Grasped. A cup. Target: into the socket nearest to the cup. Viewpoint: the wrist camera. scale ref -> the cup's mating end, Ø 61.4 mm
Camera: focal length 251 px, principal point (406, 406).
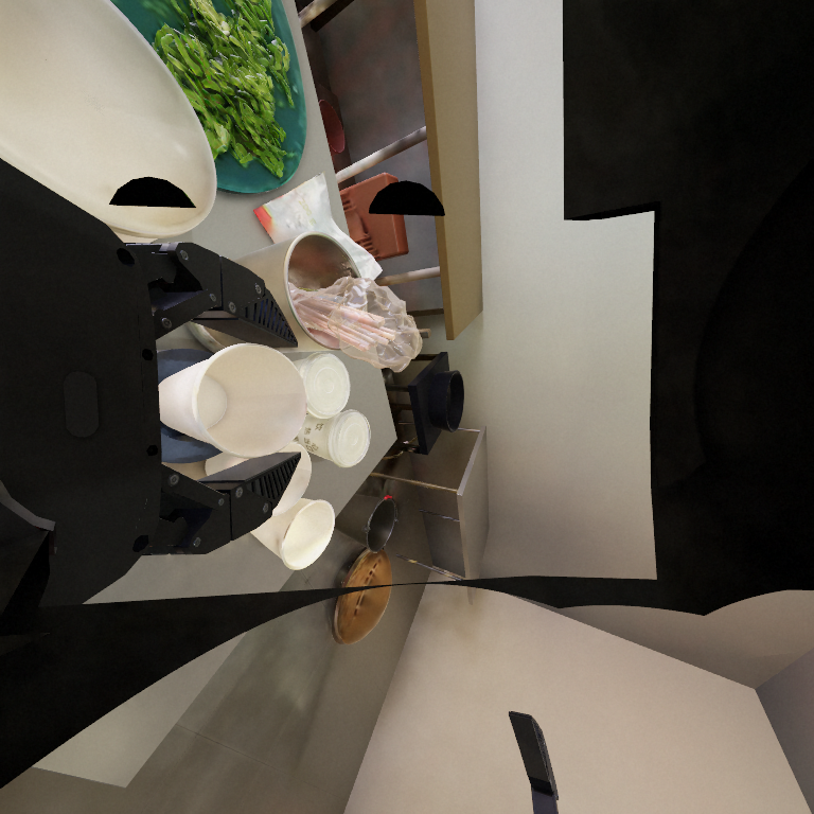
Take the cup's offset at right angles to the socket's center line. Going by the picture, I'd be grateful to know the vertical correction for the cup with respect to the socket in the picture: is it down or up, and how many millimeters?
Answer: Down, 3.5 mm
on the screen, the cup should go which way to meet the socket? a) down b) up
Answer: a
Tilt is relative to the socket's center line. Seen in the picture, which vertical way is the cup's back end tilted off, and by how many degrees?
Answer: Up, 4°
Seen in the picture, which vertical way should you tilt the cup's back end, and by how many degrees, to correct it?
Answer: Down, 4°
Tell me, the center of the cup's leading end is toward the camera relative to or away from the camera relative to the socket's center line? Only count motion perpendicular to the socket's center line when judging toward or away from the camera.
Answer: toward
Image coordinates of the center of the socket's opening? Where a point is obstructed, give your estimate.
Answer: (196, 406)
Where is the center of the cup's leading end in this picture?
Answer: (191, 402)
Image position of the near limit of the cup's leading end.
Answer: (152, 396)
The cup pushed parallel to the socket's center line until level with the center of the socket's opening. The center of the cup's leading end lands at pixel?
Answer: (190, 401)
